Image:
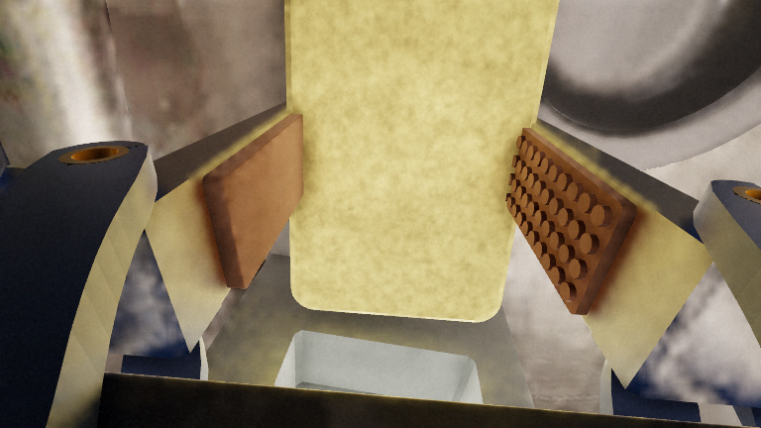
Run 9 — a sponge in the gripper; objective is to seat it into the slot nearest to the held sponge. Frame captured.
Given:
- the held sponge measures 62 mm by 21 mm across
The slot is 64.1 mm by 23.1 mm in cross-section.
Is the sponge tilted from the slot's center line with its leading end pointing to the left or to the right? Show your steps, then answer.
Leading end at x=393, y=300
50 mm back along its center line: x=406, y=144
If it were straight, that would be at x=420, y=153
The difference has a component of 17.0 px to the left
At about 3.78 px/mm, that's 17.0 / 3.78 = 4.5 mm
Its tail end leans asin(4.5 / 50) = 5° that way, so its leading end points to the right
Answer: Right
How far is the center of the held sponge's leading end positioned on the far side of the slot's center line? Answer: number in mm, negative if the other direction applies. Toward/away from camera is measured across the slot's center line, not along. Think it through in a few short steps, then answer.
Leading end at x=393, y=300, slot at x=381, y=372
Gap along the axis ≈ 20.5 mm
Pushed straight in, it lands at x=385, y=342
Its miss has a component of 30.0 px further from the camera
Scale that way ≈ 2.54 px/mm
Offset = 30.0 / 2.54 = 11.8 mm
Answer: 11.8
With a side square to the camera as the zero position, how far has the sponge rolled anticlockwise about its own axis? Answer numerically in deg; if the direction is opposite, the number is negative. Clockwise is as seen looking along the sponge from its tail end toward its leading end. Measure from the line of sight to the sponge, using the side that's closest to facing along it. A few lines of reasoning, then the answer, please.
Across its leading end, its midline runs from x=307, y=293 to x=481, y=307
Square to the camera, that would run from x=308, y=292 to x=481, y=309
So it's rolled about 2° anticlockwise
Answer: 2
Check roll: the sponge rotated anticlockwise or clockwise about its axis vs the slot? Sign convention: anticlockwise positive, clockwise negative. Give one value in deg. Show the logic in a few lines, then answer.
Across its leading end, its midline runs from x=307, y=293 to x=481, y=307
Matched to the slot, that would run from x=308, y=292 to x=481, y=308
So it's rolled about 2° anticlockwise
Answer: 2
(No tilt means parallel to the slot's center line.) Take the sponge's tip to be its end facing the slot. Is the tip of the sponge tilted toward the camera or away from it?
toward
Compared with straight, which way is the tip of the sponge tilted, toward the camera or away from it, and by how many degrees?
Toward the camera, 12°
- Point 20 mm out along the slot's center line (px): x=389, y=330
